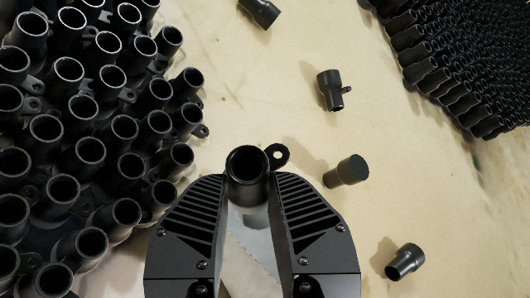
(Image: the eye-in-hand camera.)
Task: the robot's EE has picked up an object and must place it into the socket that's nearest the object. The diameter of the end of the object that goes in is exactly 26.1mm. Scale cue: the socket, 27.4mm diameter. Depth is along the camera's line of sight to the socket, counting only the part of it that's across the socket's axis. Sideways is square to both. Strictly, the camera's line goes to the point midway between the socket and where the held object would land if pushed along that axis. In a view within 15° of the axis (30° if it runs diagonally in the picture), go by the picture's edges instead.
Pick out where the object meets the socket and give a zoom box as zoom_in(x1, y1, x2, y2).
zoom_in(160, 120, 300, 260)
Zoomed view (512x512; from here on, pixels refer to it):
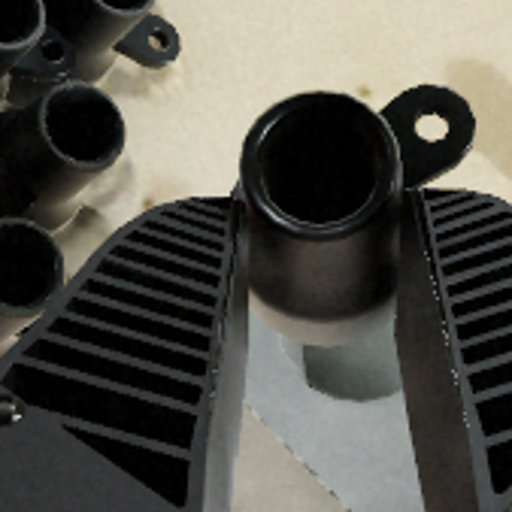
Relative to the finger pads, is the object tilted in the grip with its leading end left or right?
Right
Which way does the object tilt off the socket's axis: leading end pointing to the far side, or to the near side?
Far side
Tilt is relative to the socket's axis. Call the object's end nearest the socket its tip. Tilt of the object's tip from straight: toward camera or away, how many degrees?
Away, 7°
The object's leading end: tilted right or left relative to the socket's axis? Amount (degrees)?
6° left
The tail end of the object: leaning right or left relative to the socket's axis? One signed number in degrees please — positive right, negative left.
6
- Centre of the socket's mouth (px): [361, 315]
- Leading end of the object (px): [327, 252]
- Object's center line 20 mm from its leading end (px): [323, 213]
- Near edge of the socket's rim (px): [405, 388]
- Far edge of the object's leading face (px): [280, 173]
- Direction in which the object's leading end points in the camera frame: [-0.01, 0.34, 0.94]
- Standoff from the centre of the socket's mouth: 34.2 mm
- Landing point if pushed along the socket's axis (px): [365, 316]
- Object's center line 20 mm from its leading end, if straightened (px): [299, 205]
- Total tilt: 10°
